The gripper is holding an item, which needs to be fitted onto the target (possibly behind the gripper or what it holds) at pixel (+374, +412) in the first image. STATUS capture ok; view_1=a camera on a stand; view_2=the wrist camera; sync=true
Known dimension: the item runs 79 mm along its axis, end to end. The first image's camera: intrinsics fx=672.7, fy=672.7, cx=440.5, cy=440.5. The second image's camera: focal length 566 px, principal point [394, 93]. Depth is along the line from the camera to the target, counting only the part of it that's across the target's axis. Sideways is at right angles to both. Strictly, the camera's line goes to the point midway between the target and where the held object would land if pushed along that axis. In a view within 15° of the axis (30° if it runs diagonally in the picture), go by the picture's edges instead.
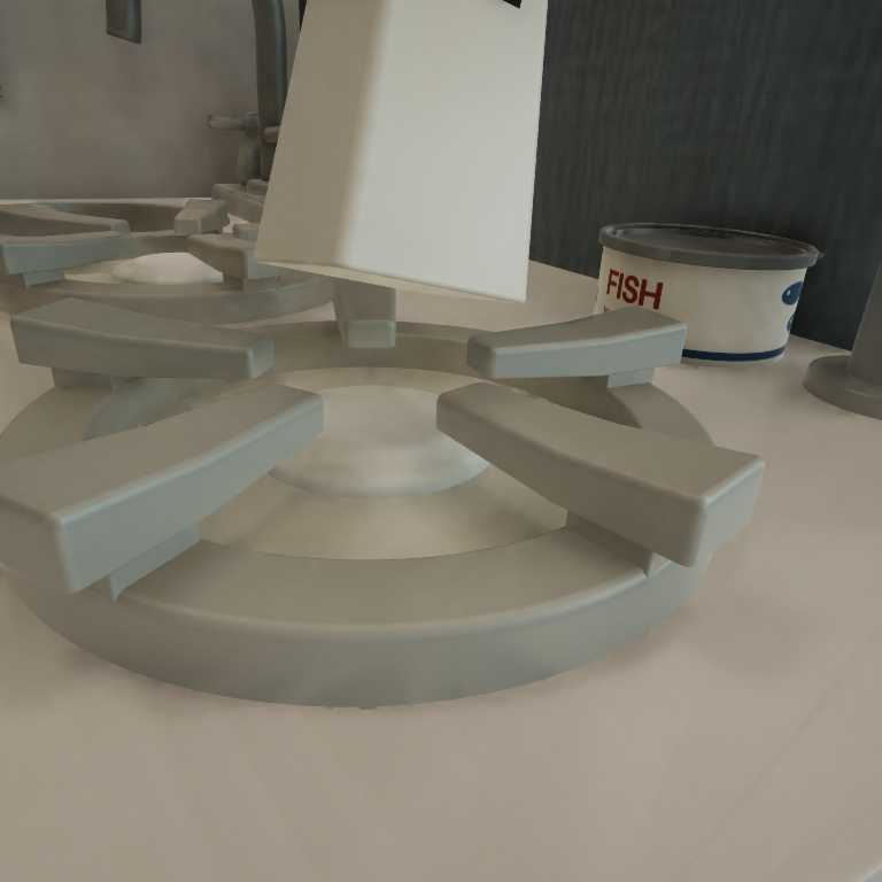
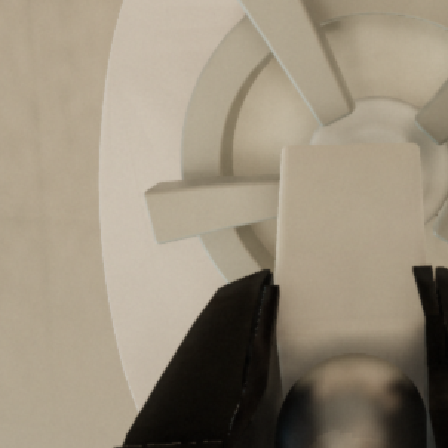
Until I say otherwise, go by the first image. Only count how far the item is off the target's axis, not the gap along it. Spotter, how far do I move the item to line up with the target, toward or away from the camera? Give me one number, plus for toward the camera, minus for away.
-3.8 mm

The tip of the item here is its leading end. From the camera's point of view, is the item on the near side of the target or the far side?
The near side.

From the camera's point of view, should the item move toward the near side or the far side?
Toward the far side.

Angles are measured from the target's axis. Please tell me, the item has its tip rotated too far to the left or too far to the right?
Too far to the left.

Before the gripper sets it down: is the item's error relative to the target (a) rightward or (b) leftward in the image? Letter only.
a

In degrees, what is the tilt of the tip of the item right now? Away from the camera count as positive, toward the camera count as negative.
-14°
